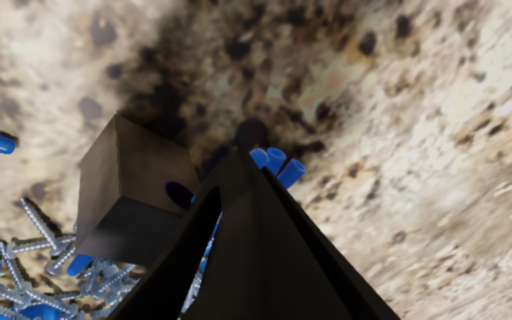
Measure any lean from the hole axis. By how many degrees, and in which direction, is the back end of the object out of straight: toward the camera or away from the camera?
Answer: 2.5°, toward the camera
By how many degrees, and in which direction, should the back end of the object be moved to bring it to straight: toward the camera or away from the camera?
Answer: 2.5°, away from the camera
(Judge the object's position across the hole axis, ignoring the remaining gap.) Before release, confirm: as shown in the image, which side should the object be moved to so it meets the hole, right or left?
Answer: Left
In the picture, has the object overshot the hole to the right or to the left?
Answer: It has overshot to the right.
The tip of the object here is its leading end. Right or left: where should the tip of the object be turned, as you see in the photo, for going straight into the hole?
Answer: right
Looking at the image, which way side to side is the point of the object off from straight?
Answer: Left
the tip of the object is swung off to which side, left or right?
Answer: left
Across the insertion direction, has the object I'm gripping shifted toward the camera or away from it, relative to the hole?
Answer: It has shifted toward the camera.
